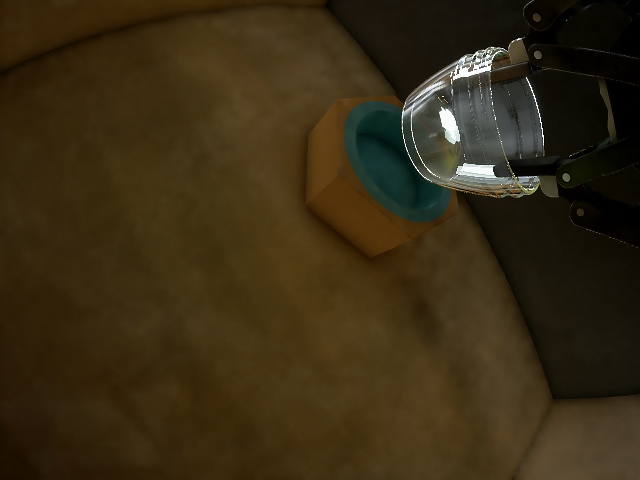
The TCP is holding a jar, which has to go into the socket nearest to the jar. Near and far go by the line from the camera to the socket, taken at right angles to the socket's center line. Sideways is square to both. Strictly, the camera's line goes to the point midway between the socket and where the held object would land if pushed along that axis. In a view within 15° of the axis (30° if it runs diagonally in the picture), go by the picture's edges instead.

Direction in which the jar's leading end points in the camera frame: [-0.56, -0.06, 0.83]
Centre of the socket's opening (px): [403, 156]
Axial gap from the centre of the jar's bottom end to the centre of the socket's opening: 29 mm
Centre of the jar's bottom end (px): [432, 135]
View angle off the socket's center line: 52 deg
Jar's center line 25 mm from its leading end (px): [463, 129]
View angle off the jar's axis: 56 deg
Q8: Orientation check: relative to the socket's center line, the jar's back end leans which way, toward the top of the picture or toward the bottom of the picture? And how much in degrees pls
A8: Down, 20 deg
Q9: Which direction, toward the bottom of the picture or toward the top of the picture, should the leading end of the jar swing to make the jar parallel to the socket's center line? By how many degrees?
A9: Down, 20 deg
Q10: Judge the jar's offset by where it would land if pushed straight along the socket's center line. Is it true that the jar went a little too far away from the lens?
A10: Yes
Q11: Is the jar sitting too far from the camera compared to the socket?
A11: Yes
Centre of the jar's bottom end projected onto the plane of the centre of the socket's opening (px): [404, 155]
